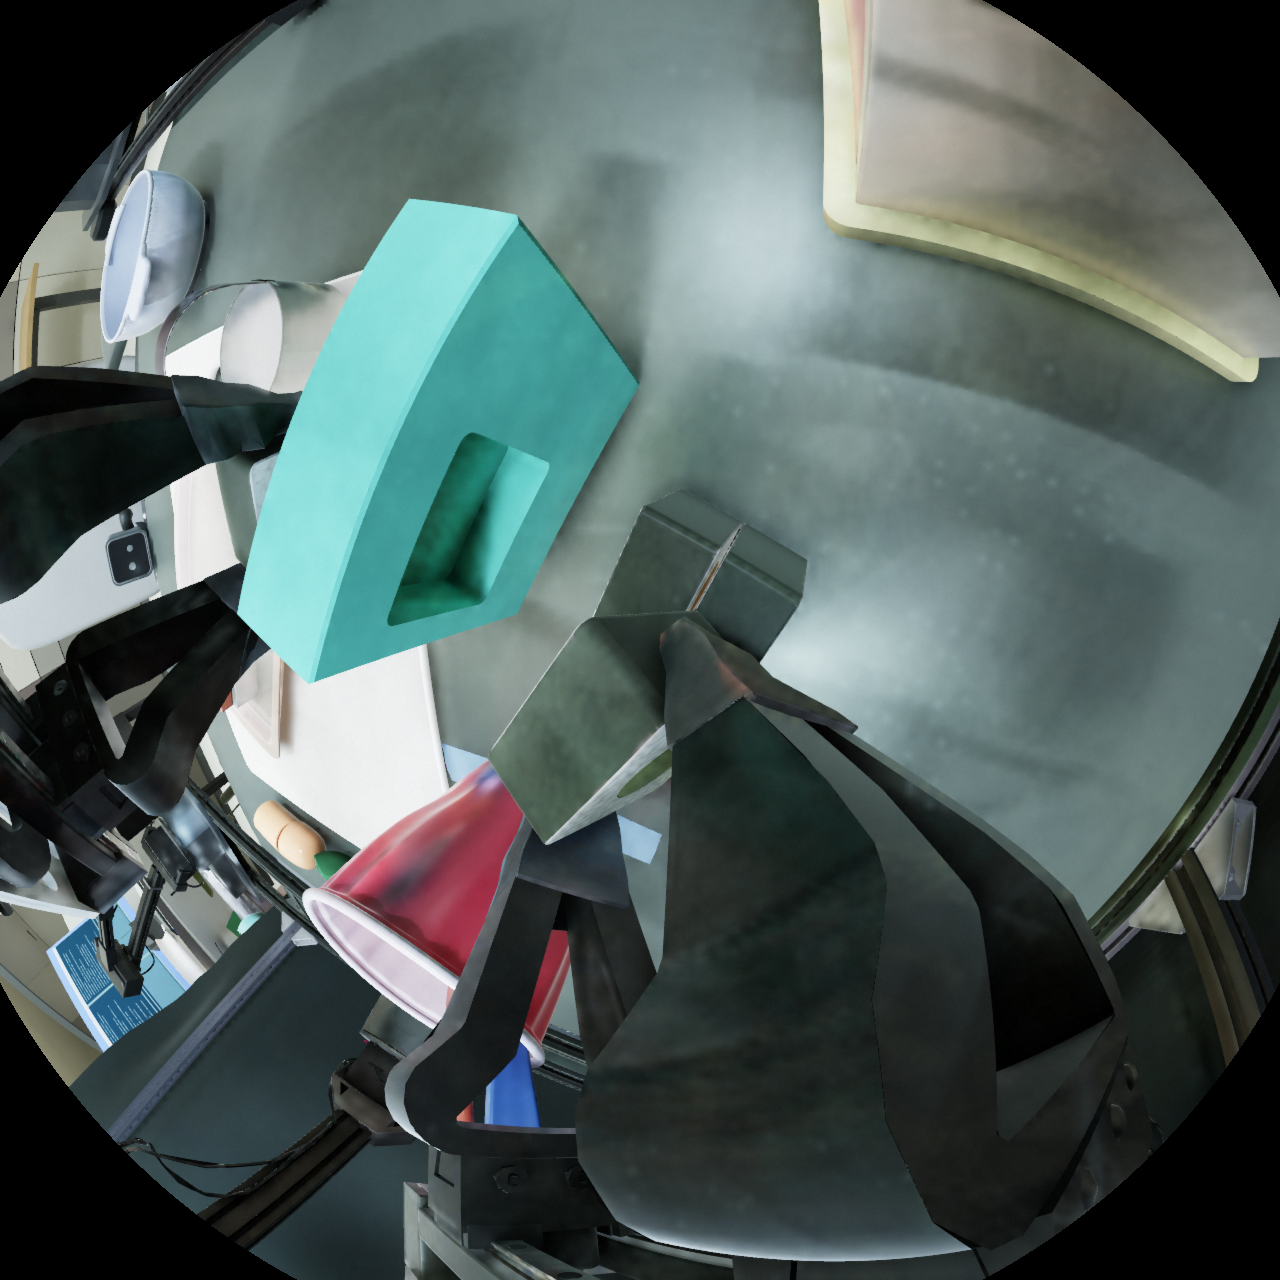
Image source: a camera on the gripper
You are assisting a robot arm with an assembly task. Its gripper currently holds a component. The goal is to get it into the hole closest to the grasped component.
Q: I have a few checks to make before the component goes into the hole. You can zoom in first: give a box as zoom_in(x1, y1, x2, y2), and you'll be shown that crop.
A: zoom_in(30, 280, 710, 960)
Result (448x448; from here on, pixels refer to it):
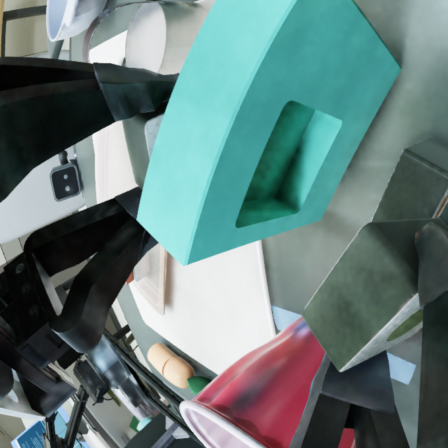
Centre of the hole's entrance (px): x=293, y=167
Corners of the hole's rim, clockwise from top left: x=287, y=98, x=344, y=120, x=299, y=212, x=232, y=229
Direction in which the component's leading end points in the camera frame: [-0.60, -0.72, 0.36]
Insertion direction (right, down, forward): [-0.85, -0.52, 0.08]
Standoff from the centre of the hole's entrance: 37.8 mm
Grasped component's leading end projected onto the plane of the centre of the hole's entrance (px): x=272, y=197
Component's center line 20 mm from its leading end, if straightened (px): x=430, y=298

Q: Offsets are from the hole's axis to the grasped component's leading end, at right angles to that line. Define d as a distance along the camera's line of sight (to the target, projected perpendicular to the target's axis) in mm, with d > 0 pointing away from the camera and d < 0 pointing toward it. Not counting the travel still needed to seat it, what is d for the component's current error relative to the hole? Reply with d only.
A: -1.4

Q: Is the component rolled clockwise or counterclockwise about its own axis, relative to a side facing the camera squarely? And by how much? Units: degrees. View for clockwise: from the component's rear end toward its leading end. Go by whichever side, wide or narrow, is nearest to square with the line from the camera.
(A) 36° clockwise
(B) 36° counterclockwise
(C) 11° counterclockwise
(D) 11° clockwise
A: B

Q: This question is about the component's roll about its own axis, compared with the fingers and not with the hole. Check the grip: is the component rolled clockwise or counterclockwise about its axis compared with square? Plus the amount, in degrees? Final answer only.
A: Clockwise, 1°

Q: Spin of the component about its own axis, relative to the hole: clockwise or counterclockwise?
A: Counterclockwise

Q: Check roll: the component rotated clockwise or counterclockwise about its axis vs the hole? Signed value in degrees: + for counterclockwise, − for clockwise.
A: +9

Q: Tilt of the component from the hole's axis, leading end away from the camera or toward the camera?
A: Away

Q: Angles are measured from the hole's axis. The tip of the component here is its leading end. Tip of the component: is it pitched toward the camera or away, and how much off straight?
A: Away, 17°
